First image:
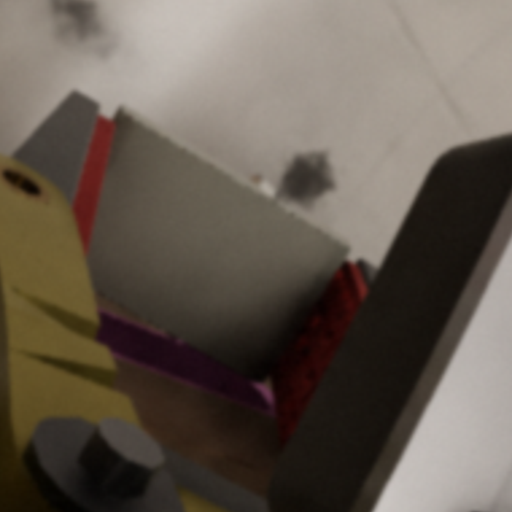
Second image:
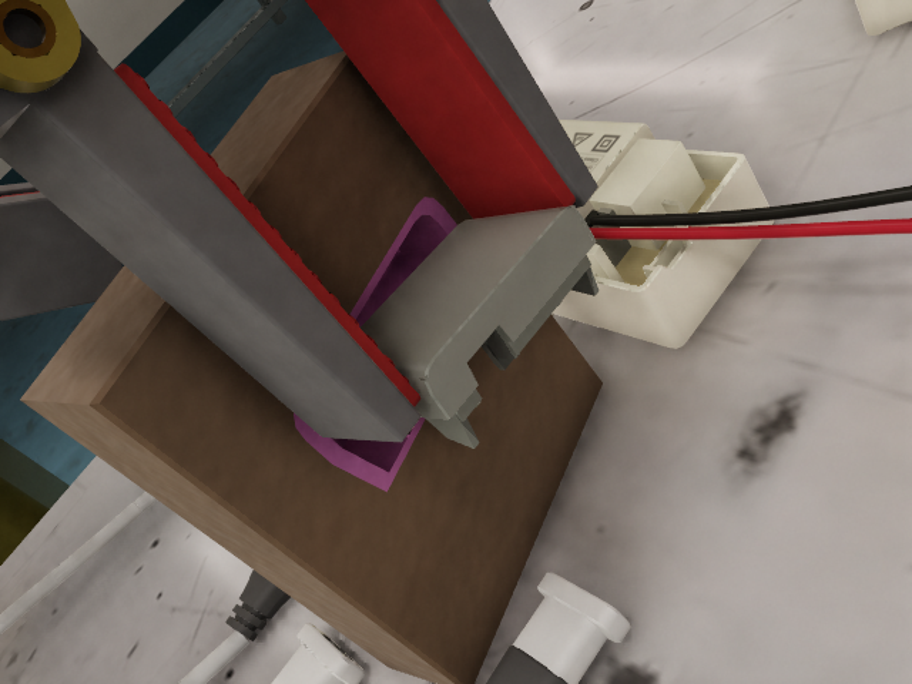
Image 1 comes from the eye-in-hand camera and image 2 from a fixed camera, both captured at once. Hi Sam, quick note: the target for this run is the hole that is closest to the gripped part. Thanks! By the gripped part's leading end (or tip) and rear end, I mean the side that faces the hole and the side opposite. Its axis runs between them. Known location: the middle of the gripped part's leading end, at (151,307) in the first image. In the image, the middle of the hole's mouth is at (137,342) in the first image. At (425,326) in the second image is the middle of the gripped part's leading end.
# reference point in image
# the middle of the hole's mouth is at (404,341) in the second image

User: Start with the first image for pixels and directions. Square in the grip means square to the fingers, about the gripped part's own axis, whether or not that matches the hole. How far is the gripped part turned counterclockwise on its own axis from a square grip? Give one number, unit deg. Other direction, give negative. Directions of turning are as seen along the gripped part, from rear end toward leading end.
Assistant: -3.1
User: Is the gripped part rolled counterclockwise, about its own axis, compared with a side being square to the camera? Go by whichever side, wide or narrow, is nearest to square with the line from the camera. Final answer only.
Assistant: yes
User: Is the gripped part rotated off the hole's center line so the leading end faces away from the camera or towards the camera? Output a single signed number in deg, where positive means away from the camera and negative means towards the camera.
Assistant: 3.0
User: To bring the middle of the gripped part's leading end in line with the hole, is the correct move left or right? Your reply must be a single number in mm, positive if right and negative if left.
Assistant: 0.3
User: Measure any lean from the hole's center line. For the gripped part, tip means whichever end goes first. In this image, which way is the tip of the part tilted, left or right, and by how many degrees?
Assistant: Left, 6.5 degrees
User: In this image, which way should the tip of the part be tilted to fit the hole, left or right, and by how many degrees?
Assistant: Right, 6.5 degrees
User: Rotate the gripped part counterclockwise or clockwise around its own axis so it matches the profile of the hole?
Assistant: counterclockwise
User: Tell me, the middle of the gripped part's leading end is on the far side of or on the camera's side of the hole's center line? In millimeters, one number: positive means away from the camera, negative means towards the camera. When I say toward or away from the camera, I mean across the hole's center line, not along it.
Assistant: -2.9
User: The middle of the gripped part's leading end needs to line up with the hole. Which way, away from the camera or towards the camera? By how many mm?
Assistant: away, 2.9 mm
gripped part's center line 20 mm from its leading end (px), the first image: (219,198)
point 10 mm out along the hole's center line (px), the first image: (163,286)
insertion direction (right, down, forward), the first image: [-0.42, 0.89, 0.15]
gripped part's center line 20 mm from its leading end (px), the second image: (507,325)
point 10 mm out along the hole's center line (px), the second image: (446,341)
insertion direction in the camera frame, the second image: [-0.73, 0.01, 0.68]
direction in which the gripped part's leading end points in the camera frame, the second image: [-0.64, -0.01, 0.77]
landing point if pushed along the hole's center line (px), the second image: (397,327)
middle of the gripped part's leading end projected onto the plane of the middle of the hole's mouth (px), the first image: (133,346)
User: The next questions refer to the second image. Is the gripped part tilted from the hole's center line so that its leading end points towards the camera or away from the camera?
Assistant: away
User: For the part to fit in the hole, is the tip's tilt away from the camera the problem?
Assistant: Yes
